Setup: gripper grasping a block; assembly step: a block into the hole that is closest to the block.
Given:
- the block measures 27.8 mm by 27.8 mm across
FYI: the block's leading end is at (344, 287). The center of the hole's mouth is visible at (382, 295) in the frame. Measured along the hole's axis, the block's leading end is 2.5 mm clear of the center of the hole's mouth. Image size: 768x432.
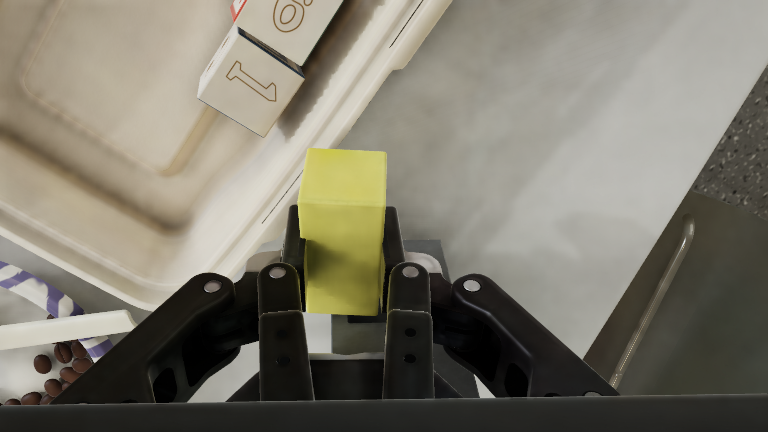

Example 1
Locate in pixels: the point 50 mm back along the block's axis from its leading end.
(344, 197)
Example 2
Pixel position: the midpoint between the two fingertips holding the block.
(341, 225)
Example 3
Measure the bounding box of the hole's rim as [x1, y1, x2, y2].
[345, 270, 422, 323]
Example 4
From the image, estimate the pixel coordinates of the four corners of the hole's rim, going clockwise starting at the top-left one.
(345, 271), (413, 270), (422, 321), (347, 323)
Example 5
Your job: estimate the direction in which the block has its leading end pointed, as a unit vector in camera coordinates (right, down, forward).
[-0.05, 0.71, 0.70]
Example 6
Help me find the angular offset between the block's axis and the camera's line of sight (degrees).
38°
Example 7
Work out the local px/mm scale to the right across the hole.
2.4
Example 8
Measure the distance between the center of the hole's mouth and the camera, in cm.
22.8 cm
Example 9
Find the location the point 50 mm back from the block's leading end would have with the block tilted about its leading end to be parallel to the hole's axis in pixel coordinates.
(346, 186)
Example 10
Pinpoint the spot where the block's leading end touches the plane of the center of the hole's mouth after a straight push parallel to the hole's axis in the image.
(344, 291)
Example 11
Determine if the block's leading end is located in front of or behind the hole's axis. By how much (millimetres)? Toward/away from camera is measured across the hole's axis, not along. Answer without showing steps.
Behind, 1 mm
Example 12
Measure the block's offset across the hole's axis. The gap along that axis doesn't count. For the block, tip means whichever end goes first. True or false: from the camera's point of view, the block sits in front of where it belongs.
False
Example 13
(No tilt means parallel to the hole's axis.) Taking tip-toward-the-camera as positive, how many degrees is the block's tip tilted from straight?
-7 degrees
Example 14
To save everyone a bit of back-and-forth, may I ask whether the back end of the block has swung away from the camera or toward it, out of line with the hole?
Toward
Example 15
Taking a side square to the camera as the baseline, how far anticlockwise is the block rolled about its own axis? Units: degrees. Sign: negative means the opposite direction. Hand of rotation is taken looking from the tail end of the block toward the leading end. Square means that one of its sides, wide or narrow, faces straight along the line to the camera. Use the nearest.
-4
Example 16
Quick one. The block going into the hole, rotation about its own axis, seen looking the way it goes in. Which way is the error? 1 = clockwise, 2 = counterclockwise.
1
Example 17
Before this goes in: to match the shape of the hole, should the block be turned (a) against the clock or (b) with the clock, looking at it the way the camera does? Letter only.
a
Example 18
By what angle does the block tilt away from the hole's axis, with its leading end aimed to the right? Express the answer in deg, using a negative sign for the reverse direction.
0
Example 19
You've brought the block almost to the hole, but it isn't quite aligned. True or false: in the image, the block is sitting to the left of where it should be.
True
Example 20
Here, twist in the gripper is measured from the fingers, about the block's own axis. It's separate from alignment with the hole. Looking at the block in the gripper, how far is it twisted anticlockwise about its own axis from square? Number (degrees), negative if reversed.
-5
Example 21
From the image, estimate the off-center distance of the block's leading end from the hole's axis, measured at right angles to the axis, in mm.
16 mm
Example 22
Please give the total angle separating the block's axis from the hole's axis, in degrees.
7°
